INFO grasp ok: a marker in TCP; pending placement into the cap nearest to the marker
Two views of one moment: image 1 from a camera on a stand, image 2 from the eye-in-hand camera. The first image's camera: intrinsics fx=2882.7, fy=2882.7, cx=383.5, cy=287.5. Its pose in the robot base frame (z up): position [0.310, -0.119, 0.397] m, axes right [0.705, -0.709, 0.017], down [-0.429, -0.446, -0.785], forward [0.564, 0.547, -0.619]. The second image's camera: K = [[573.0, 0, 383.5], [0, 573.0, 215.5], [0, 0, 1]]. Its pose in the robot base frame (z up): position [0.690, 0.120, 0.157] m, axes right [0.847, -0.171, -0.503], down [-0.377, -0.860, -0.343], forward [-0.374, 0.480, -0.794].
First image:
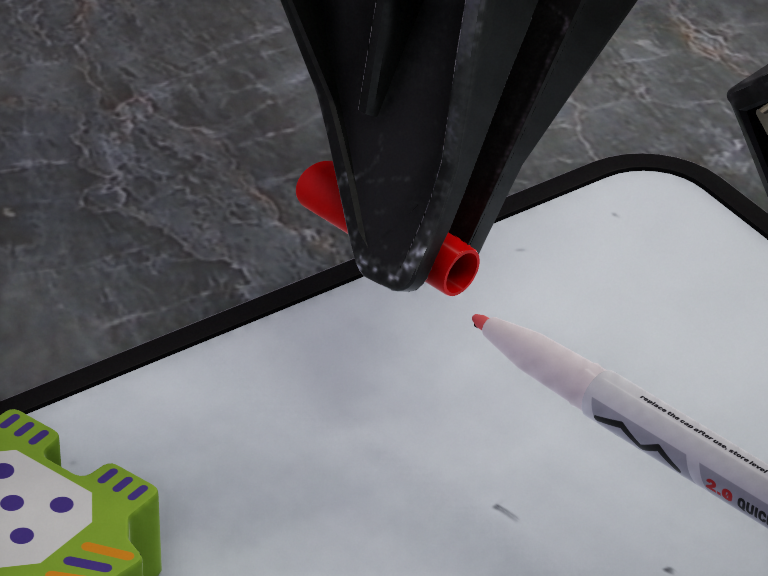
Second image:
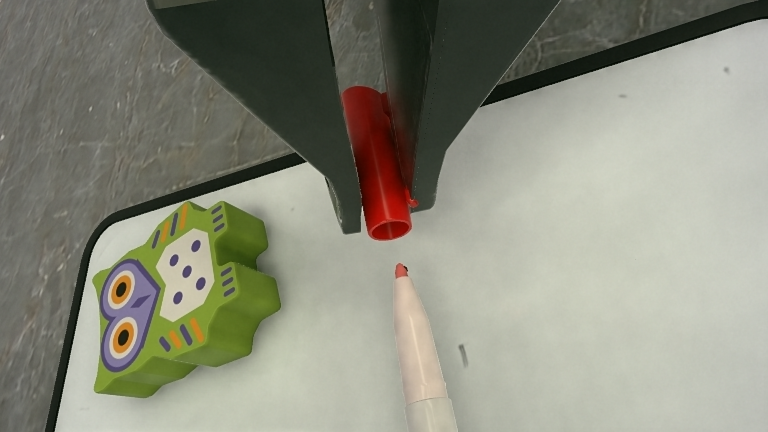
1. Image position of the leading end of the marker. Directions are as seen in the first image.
[473, 316]
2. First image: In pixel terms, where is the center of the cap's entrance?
[461, 273]
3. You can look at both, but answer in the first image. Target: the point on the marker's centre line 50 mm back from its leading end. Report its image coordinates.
[668, 435]
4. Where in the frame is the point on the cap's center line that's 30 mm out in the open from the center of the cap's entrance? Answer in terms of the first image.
[575, 344]
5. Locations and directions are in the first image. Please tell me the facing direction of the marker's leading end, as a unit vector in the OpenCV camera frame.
[-0.71, -0.44, 0.55]
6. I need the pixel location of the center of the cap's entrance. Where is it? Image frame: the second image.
[390, 230]
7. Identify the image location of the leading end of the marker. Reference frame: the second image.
[399, 263]
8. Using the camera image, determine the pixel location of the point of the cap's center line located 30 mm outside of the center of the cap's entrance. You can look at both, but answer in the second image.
[417, 357]
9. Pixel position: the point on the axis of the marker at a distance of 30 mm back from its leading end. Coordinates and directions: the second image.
[425, 390]
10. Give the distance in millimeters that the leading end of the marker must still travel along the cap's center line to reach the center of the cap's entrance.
5.7 mm
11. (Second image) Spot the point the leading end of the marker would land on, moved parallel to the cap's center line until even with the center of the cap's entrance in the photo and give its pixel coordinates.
[395, 242]
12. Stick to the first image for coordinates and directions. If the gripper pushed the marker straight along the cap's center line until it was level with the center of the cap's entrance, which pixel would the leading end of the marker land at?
[452, 303]
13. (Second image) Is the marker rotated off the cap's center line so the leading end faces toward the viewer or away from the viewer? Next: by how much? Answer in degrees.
away, 1°
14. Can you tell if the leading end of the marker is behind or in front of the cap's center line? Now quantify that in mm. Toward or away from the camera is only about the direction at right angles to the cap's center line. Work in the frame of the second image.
behind, 6.7 mm
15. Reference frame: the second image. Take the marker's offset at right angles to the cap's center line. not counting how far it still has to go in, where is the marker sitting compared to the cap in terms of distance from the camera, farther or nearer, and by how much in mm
farther, 6.7 mm
